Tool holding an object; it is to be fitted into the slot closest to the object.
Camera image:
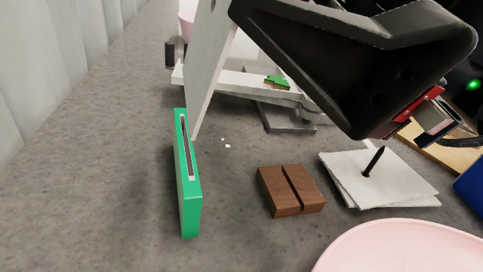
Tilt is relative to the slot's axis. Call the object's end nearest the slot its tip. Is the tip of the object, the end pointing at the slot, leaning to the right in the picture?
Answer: No
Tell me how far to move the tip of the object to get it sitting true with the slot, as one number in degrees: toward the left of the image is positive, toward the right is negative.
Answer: -10°
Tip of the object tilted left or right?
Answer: Left
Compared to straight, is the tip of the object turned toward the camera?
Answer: No
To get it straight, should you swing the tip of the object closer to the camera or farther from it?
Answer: closer
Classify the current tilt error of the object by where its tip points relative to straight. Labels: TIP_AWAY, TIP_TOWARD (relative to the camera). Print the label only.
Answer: TIP_AWAY
